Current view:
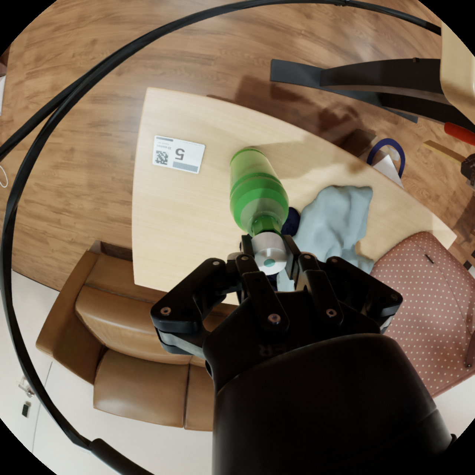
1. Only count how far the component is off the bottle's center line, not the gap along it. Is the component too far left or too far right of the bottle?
left
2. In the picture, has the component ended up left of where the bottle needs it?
Yes
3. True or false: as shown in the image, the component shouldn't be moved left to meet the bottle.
True
